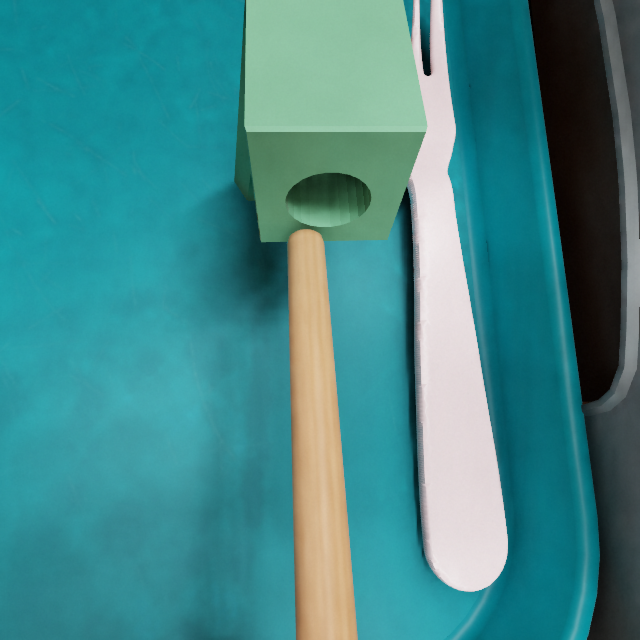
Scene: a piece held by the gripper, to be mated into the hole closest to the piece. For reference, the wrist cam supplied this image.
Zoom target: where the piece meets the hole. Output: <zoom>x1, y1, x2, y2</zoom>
<zoom>190, 120, 500, 430</zoom>
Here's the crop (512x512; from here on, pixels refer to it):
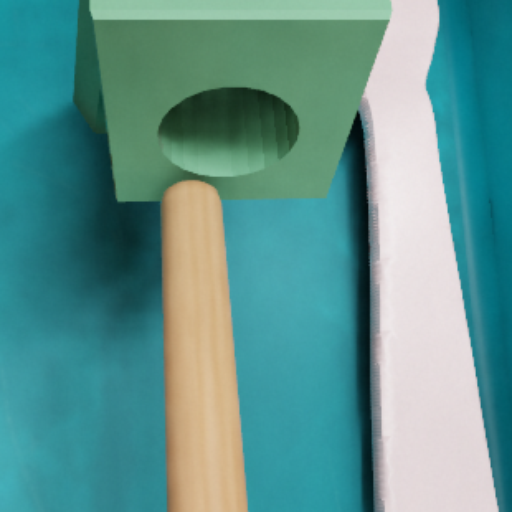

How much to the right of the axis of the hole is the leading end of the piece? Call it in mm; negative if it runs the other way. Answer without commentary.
-3.3

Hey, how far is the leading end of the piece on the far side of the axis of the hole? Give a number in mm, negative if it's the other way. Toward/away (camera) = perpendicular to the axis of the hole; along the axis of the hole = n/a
5.5

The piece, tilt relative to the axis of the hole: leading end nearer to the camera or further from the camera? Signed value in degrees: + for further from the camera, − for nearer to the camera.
-1
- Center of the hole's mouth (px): (228, 136)
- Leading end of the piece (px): (190, 191)
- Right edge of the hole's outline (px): (299, 131)
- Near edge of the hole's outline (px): (227, 86)
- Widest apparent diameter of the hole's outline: 142 px
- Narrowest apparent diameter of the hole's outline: 90 px
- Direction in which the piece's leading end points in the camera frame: [-0.06, -0.93, 0.35]
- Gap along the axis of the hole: 1.2 mm
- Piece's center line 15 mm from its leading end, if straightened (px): (198, 361)
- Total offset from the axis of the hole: 6.4 mm
